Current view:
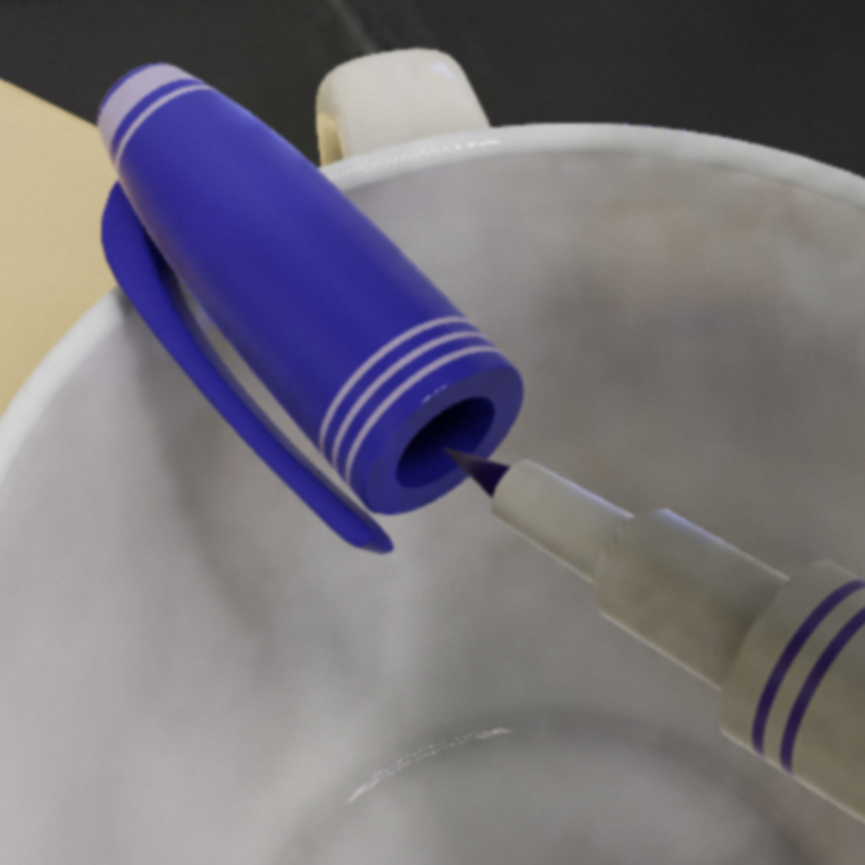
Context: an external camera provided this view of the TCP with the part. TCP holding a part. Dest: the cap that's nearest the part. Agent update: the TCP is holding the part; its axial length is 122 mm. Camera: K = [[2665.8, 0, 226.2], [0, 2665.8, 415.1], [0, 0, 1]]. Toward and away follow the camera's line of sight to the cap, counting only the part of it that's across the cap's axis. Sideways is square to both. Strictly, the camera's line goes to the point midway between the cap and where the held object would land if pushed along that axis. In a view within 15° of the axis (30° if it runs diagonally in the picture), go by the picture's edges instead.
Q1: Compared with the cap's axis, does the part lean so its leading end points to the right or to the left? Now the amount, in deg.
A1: Left, 15°
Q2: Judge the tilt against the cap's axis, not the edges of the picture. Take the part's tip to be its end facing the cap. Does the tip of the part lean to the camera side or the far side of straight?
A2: It leans to the far side, by 4°.
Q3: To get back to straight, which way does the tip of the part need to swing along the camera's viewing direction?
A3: Toward the camera
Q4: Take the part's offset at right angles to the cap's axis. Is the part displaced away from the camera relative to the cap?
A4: No
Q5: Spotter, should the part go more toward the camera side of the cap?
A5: No
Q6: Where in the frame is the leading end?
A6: (439, 445)
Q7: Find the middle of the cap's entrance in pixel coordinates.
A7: (445, 442)
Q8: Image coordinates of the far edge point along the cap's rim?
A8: (462, 462)
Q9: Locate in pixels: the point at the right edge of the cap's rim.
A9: (491, 401)
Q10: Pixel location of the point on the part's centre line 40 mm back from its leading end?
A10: (834, 681)
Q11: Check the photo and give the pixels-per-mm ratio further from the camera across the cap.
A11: 4.8
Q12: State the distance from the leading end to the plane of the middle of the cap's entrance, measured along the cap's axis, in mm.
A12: 4 mm
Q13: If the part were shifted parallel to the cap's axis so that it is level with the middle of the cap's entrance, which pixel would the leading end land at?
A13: (409, 411)
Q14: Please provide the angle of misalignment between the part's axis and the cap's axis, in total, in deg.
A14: 16°
